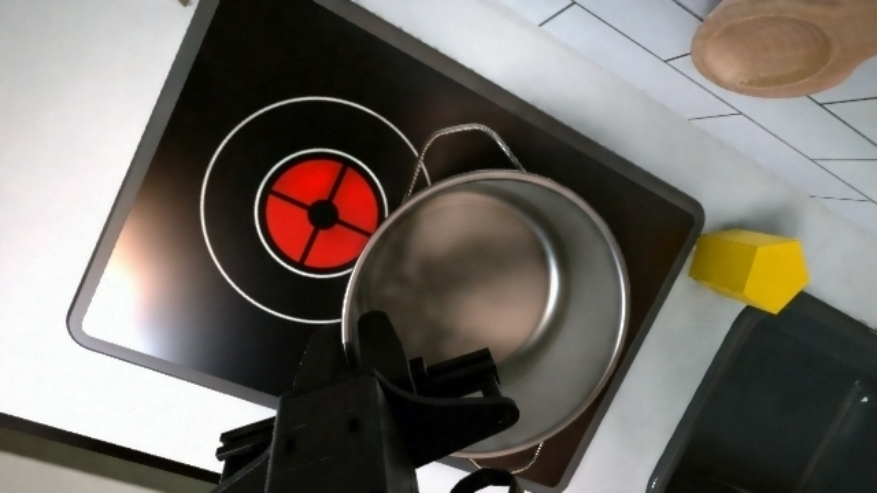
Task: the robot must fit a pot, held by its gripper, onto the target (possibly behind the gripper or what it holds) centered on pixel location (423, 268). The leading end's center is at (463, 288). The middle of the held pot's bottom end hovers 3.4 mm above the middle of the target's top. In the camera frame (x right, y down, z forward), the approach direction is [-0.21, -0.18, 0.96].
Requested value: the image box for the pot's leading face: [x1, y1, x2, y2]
[366, 192, 552, 378]

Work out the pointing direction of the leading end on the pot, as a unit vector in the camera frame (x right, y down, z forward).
[-0.19, -0.17, 0.97]

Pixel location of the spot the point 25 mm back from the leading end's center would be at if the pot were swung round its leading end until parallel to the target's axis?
(477, 303)

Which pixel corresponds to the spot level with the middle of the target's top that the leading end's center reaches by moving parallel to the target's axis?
(461, 286)

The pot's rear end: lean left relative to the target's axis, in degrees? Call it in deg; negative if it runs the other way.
0.7

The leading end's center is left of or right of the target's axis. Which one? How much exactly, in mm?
19.6 mm right

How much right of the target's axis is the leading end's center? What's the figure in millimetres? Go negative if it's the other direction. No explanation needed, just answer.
19.6

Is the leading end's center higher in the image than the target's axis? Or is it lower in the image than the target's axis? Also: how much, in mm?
10.9 mm lower

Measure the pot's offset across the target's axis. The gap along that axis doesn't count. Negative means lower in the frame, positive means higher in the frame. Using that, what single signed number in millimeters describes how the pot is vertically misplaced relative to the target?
-10.9 mm
